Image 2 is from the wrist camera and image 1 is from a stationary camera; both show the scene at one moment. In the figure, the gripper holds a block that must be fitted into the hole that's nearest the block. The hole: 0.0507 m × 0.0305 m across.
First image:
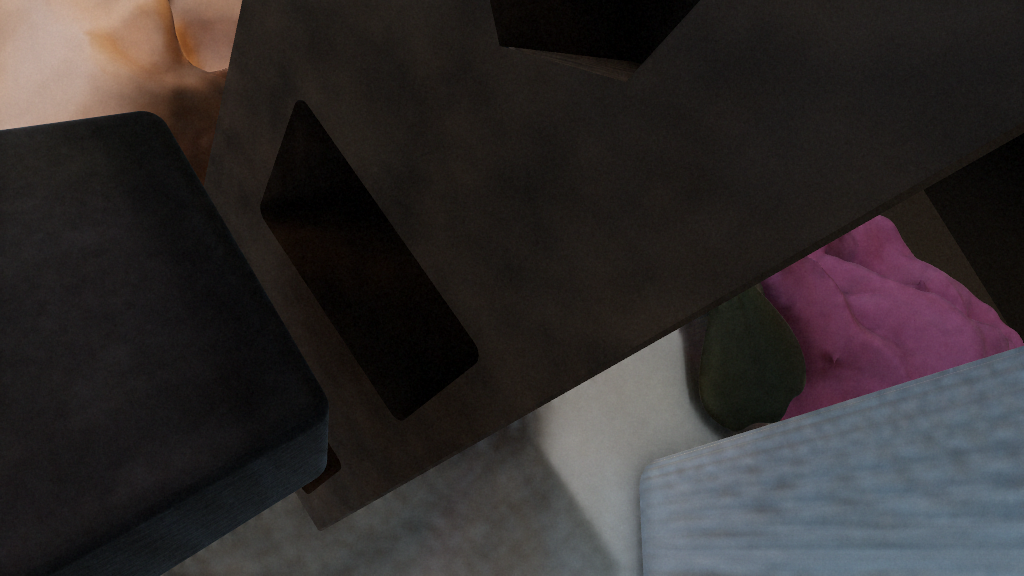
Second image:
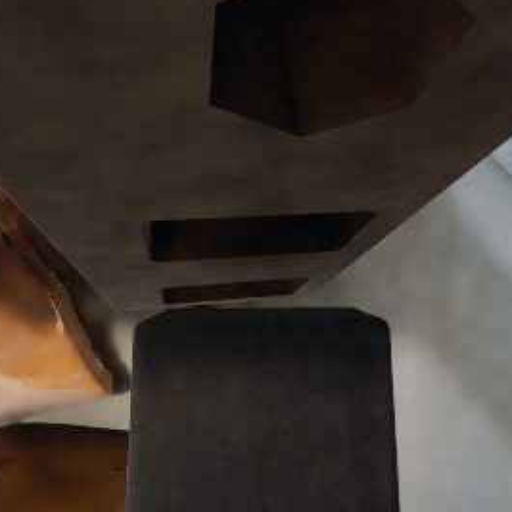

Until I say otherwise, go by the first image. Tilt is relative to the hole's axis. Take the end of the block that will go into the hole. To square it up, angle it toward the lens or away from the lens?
Away from the lens
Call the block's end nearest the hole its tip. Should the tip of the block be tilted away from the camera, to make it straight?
Yes
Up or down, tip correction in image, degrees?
Down 2°
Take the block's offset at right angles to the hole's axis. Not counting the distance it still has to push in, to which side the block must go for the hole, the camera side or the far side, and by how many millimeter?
To the far side, 1.1 mm.
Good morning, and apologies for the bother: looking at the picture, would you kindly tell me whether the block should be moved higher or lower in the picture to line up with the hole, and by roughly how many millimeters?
Lower, by 1.1 mm
